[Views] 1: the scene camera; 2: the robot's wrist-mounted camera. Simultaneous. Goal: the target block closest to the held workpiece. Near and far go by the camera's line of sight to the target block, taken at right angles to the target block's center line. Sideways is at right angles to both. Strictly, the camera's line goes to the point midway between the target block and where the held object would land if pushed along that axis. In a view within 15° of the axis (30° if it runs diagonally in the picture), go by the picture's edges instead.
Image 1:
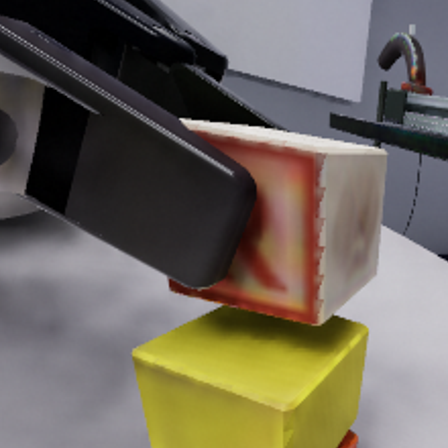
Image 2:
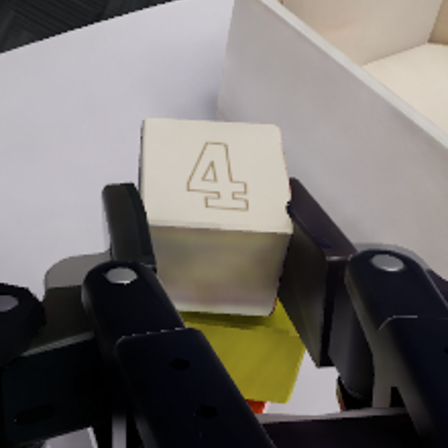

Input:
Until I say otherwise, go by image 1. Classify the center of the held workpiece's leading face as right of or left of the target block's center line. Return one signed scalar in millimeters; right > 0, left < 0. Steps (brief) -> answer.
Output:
Leading end at (288, 283), target block at (268, 334)
Gap along the axis ≈ 6.6 mm
Pushed straight on, it lands at (288, 310)
Its miss has a component of 19.4 px right
Scale that way ≈ 5.3 px/mm
Offset = 19.4 / 5.3 = 3.7 mm
So: 3.7
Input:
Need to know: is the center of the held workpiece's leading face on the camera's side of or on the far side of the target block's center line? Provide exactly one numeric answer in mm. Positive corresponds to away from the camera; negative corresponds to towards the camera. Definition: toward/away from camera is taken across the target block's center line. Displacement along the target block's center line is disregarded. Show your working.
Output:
Image 1: leading end at (288, 283), target block at (268, 334)
Image 2: leading end at (200, 257), target block at (241, 271)
Let g be the gap along the axis, d the offset away from image 1's camera, and s the offset to the right in image 1
s ≈ 3.7 mm
In image 1 it looks 10.7 mm out along the axis: 0.84 g + 0.54 d - 0.02 s = 10.7
In image 2 it looks 0.9 mm out along the axis: 0.65 g - 0.55 d + 0.53 s = 0.9
Solving: g = 6.6 mm, d = 9.7 mm
So: 9.7
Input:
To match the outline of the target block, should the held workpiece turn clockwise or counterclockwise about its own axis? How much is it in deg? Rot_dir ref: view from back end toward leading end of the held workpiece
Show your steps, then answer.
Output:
Across its leading end, its midline runs from (224, 269) to (355, 298)
Matched to the target block, that would run from (228, 268) to (352, 300)
So it's rolled about 4° counterclockwise
So: 4° clockwise
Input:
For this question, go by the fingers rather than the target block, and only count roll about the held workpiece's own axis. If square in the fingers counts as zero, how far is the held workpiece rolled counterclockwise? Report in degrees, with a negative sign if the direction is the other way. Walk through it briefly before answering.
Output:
Across its leading end, its midline runs from (224, 269) to (355, 298)
Square in the fingers, that would run from (218, 272) to (358, 294)
So it's rolled about 7° clockwise
So: -7
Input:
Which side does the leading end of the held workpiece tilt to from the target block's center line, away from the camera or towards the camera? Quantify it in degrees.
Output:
2° towards
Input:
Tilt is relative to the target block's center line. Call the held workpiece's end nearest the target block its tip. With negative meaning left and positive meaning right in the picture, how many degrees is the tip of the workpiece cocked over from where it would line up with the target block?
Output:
2°
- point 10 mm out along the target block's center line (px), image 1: (268, 288)
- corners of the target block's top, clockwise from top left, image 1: (122, 349), (254, 287), (373, 324), (290, 410)
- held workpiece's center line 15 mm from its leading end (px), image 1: (286, 212)
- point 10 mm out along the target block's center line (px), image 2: (247, 242)
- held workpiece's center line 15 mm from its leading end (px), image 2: (207, 213)
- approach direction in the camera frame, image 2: [-0.03, 0.79, 0.61]
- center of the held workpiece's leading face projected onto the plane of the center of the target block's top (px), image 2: (197, 276)
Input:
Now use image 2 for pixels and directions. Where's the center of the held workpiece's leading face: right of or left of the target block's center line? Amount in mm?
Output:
9.6 mm left
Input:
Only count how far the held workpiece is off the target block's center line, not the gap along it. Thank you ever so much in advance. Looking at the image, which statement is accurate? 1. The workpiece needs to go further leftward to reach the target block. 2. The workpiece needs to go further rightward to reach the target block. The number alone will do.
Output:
2
